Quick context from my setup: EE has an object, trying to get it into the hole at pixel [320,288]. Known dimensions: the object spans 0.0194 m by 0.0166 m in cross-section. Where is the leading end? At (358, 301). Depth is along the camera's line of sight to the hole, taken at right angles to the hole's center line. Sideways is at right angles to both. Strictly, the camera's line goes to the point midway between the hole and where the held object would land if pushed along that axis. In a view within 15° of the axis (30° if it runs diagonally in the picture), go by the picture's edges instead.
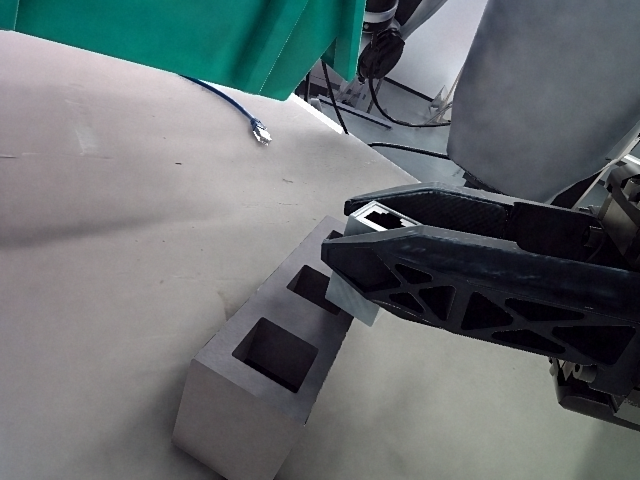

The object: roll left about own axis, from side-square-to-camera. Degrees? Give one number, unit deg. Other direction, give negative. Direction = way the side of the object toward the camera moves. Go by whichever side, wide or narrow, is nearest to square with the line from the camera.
16
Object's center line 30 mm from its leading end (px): (383, 232)
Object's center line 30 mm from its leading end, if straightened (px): (394, 235)
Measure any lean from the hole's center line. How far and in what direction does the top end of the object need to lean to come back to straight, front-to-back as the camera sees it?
3° away from the camera
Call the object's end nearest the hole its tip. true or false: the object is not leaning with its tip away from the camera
false
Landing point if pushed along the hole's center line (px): (353, 309)
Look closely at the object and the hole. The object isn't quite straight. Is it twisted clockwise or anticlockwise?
clockwise
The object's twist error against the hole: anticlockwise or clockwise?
The twist error is clockwise.
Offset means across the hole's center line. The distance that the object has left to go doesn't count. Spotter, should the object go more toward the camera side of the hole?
No
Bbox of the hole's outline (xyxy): [285, 263, 351, 316]
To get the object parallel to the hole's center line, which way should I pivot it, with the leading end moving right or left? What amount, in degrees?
Left, 7 degrees
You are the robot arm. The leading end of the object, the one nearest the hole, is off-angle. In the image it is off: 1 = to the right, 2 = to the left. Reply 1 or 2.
1
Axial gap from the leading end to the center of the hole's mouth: 4.0 mm
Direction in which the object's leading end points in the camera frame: [-0.21, 0.81, 0.54]
